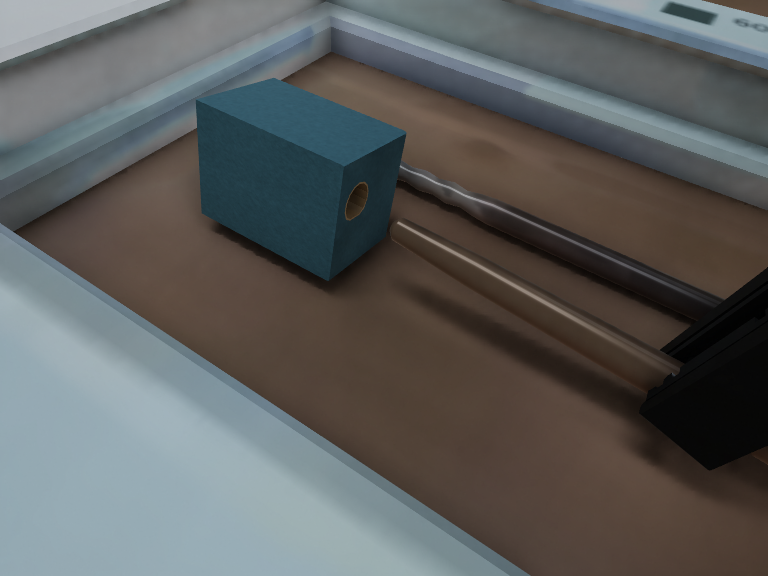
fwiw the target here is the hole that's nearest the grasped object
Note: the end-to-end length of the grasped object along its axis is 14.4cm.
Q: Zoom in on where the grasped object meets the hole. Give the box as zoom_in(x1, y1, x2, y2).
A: zoom_in(320, 130, 520, 330)
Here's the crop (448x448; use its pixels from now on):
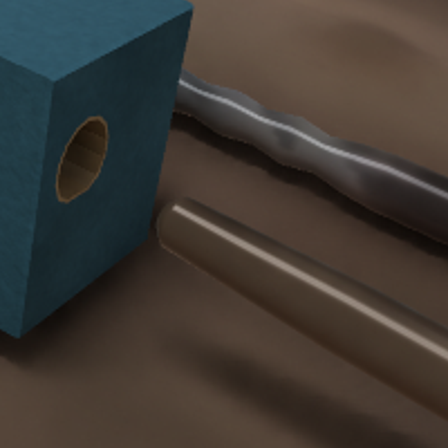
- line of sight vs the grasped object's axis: 72 degrees
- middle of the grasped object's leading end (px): (163, 215)
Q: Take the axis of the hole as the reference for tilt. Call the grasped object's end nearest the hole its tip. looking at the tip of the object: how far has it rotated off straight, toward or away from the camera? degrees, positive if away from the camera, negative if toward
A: -3°
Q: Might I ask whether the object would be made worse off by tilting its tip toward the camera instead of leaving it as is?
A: Yes
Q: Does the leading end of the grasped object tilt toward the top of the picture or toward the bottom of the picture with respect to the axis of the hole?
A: up
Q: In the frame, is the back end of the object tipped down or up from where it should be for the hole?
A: down
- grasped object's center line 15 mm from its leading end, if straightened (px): (291, 275)
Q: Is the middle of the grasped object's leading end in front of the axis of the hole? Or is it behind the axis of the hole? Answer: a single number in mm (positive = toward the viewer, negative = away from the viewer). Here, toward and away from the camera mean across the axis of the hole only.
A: -3
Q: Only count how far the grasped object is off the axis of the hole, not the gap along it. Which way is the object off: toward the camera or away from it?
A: Away from the camera, 3 mm.
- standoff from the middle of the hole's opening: 9 mm
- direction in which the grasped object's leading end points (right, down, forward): [-0.83, -0.50, 0.26]
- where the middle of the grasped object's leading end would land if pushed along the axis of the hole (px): (87, 179)
